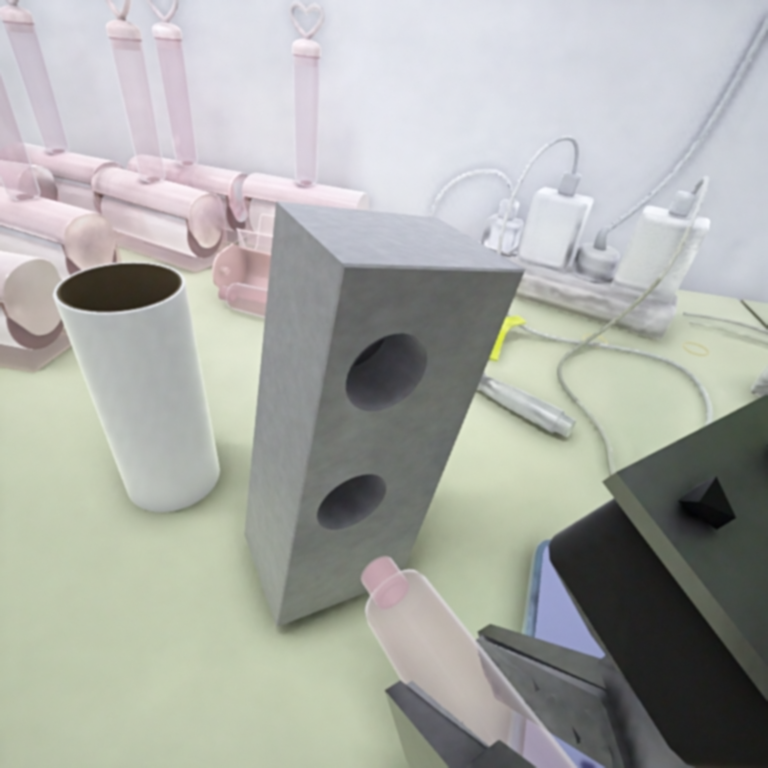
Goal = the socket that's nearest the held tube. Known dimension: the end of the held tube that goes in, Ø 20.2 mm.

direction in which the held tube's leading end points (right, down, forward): [-0.51, -0.44, 0.74]
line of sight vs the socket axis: 57°
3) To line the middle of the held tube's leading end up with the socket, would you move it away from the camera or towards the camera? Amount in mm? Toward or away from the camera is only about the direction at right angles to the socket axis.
11.2 mm towards
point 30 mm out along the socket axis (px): [401, 586]
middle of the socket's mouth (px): [352, 502]
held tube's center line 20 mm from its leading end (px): [414, 625]
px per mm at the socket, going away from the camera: 1.8
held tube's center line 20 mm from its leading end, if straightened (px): [411, 632]
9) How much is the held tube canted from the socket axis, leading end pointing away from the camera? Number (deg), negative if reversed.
7
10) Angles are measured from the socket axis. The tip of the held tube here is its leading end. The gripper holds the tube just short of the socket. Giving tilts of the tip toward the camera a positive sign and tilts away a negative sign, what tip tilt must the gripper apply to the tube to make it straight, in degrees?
+7°
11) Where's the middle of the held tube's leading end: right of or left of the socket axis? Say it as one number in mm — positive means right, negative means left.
-3.8
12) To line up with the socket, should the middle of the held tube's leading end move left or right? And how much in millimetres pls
3.8 mm right
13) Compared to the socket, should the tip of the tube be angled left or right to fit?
Right.
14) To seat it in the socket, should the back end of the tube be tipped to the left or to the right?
left
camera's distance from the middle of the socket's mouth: 14.7 cm
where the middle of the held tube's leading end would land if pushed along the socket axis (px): [351, 525]
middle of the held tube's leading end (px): [376, 570]
